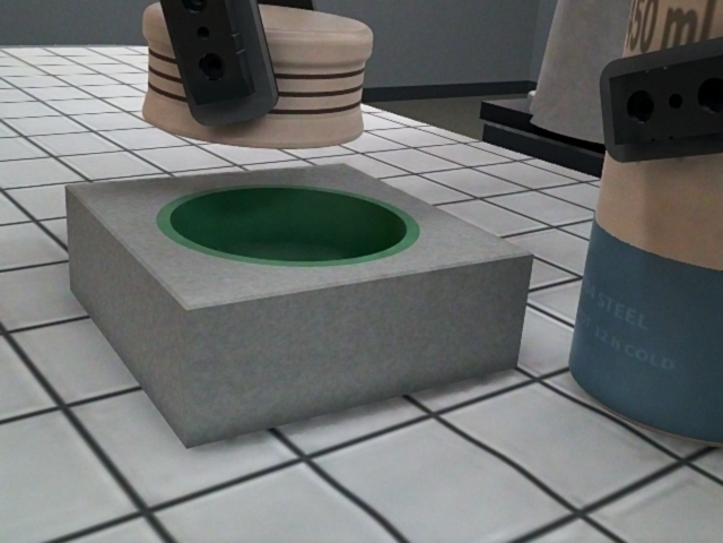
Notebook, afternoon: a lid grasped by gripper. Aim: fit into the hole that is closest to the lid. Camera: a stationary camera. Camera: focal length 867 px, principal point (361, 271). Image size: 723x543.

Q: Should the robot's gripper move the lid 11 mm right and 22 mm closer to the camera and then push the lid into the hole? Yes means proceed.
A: Yes. It's already straight, so go ahead.
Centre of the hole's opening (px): (289, 220)
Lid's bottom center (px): (254, 121)
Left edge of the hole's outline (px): (170, 215)
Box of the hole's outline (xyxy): [170, 187, 406, 261]
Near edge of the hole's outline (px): (291, 261)
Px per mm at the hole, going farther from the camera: 1.1
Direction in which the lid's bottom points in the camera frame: [-0.10, 0.92, 0.37]
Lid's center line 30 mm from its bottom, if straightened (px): (257, 16)
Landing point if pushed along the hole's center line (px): (252, 196)
